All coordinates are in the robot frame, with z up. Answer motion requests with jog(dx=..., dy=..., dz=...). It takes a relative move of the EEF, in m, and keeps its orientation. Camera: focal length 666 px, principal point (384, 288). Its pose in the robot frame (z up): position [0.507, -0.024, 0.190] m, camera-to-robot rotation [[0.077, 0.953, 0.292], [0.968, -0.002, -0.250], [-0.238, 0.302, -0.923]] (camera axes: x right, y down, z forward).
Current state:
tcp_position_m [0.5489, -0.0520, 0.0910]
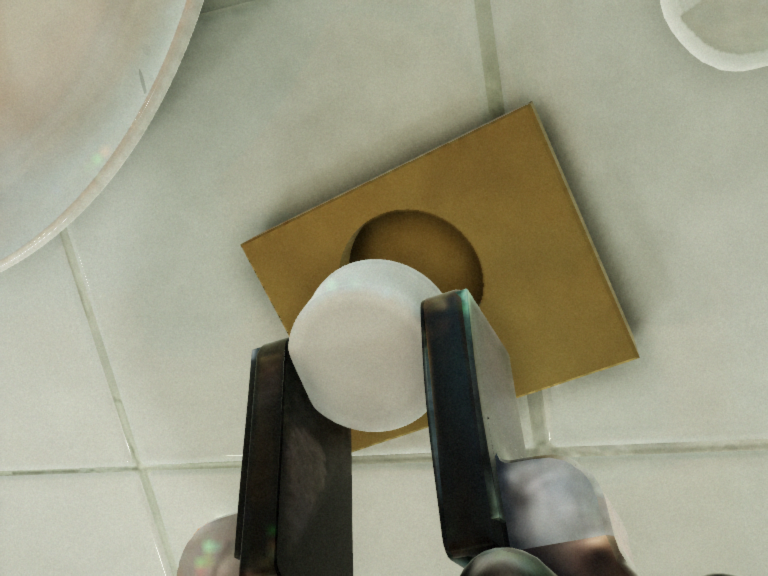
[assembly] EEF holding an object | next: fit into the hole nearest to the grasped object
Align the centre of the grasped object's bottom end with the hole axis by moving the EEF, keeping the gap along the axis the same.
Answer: jog(dx=-0.0004, dy=-0.0006, dz=0.0000)
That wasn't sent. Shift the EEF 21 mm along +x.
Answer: jog(dx=0.0210, dy=0.0000, dz=0.0000)
